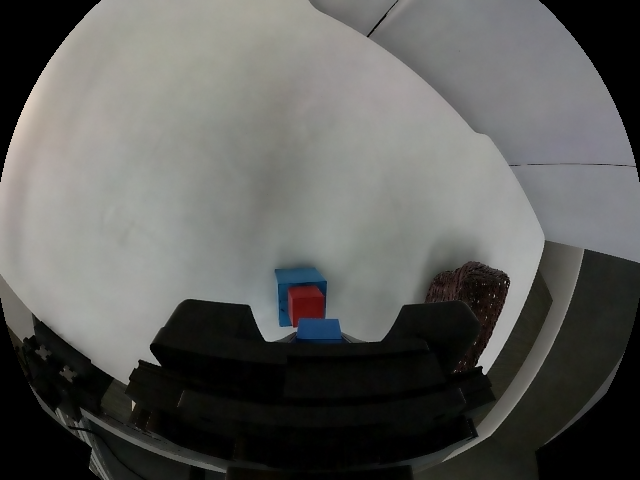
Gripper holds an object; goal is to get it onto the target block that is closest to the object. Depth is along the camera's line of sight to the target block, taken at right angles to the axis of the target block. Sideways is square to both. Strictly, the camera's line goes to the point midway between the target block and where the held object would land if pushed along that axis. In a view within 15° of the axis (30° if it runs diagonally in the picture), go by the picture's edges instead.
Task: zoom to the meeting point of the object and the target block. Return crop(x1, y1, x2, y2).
crop(250, 290, 350, 390)
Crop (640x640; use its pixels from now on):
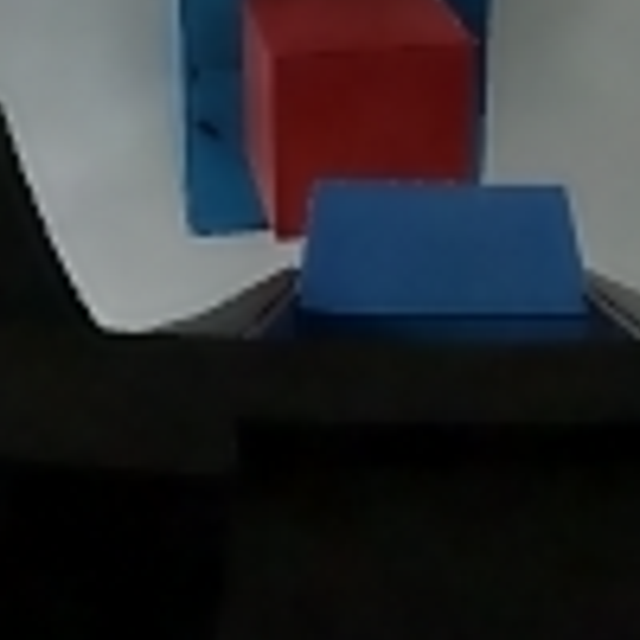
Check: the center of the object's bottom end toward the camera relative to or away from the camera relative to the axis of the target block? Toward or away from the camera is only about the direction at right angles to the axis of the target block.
away
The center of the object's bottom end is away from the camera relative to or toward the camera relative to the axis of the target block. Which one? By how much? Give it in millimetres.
1.8 mm away
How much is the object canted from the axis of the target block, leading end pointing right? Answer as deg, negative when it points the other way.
13
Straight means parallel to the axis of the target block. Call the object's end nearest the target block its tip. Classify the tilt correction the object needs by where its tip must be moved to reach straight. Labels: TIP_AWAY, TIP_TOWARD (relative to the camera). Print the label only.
TIP_TOWARD
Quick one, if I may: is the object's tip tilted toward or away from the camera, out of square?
Away
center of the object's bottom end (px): (435, 285)
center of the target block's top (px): (374, 144)
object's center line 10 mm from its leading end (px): (436, 331)
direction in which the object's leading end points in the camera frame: [-0.01, -0.13, 0.99]
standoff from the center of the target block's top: 33.7 mm
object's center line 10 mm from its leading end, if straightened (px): (458, 331)
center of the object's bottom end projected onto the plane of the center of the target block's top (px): (373, 157)
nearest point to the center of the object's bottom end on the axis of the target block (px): (437, 271)
